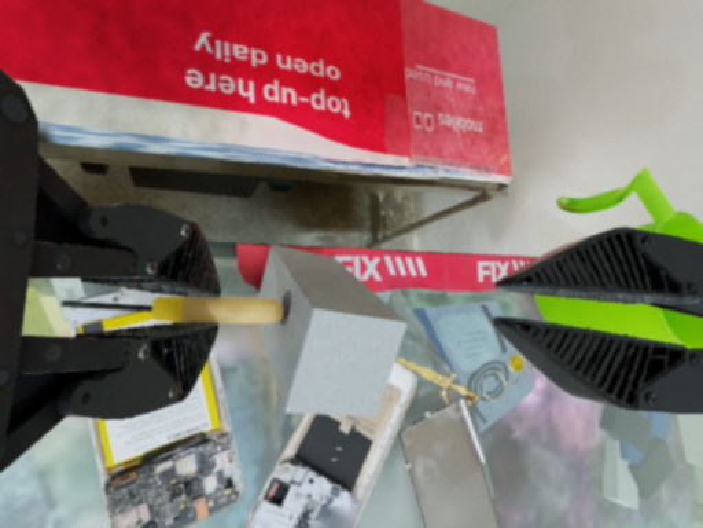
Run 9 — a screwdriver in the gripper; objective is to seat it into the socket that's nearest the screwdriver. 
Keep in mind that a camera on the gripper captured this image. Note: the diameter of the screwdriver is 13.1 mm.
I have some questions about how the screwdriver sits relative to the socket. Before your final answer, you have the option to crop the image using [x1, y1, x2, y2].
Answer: [190, 260, 330, 400]
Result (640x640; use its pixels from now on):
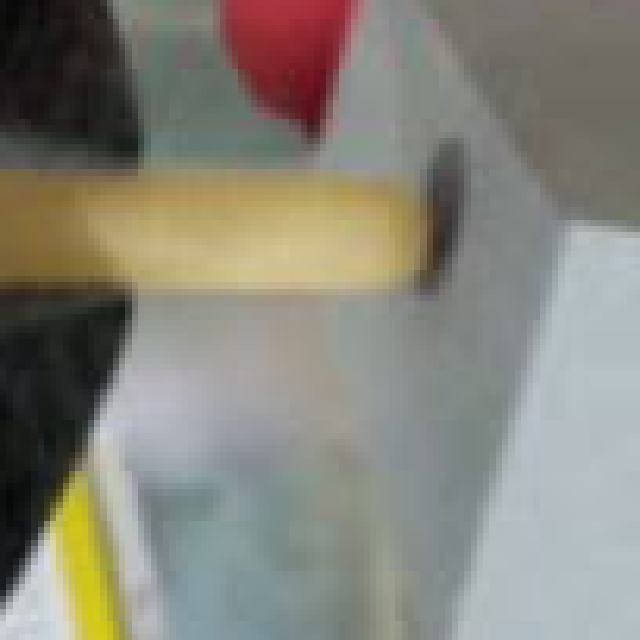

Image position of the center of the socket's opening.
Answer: (438, 216)

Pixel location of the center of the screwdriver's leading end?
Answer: (415, 233)

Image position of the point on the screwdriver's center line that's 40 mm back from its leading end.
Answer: (57, 227)

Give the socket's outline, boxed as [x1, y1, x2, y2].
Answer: [417, 147, 461, 287]

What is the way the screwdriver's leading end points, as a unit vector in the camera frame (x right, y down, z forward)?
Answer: [0.88, 0.07, 0.47]

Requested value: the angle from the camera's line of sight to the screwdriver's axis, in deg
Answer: 72°

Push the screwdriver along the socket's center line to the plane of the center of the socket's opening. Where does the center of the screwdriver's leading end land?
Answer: (431, 235)

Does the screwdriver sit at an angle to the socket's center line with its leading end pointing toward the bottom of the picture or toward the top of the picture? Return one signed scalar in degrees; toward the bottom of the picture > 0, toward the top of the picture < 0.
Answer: -7

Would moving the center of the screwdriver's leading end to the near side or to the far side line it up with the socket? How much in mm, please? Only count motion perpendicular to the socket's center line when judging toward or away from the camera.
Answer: Can't tell exactly from this view: probably between 5 mm to the near side and 7 mm to the far side. A closer look or another angle would help.
